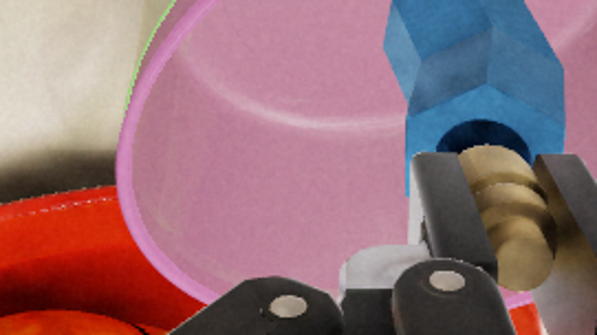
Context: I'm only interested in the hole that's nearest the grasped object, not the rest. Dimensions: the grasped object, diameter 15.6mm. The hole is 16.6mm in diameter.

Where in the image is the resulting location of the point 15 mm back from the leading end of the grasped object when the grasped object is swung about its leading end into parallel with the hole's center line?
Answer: (479, 241)
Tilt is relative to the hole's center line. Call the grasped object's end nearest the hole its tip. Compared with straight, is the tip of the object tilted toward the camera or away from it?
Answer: The tip is tilted 6° away from the camera.
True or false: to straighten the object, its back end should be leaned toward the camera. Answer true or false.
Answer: false
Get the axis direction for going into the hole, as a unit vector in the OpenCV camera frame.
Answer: [0.24, -0.39, 0.89]
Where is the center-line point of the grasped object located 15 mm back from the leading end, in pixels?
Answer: (506, 233)
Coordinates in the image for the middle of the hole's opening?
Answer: (482, 164)
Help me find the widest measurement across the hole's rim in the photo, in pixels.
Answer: 99
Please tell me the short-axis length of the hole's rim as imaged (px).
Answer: 88
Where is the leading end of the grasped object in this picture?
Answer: (484, 190)
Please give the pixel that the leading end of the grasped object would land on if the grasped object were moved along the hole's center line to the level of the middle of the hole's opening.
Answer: (489, 148)
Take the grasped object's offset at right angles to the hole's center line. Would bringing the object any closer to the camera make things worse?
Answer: Yes
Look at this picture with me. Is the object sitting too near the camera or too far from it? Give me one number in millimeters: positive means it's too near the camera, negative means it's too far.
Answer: +3.0 mm
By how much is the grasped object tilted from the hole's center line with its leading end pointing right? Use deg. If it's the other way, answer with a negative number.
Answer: -14
